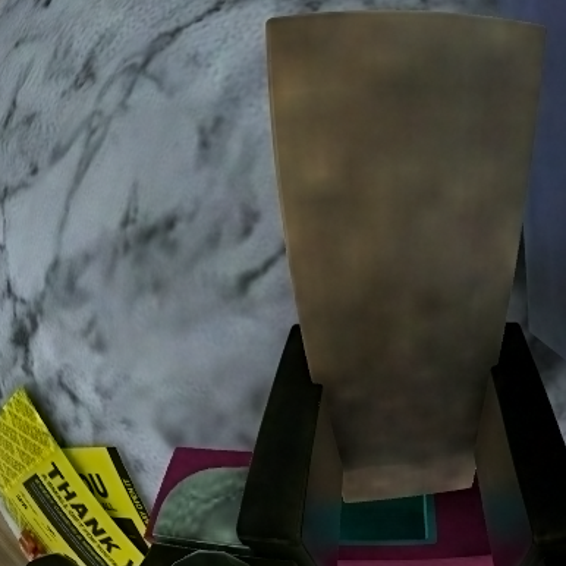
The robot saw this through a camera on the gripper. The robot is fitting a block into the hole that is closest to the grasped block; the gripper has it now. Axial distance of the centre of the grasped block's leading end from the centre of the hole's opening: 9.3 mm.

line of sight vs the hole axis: 28.9 degrees
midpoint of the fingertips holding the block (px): [405, 365]
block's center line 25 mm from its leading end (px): [401, 381]
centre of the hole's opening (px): [361, 503]
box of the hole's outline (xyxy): [294, 469, 428, 539]
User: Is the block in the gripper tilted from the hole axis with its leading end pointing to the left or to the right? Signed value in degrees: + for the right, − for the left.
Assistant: -1.0
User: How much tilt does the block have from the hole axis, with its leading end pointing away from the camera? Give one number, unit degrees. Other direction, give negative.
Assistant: 0.7
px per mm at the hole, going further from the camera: 3.9
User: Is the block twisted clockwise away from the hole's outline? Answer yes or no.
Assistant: No
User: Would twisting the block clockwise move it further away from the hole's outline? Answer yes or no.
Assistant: No
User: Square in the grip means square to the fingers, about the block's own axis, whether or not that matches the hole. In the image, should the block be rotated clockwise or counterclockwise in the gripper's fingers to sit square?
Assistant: clockwise
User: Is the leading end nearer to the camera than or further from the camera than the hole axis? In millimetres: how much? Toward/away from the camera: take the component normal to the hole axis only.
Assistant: 2.1 mm further
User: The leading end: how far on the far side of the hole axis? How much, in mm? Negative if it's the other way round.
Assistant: 2.1
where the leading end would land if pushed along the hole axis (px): [405, 489]
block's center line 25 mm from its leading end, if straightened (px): [398, 380]
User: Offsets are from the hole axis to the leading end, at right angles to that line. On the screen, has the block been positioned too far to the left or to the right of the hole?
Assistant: It has been positioned too far to the right.
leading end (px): [403, 466]
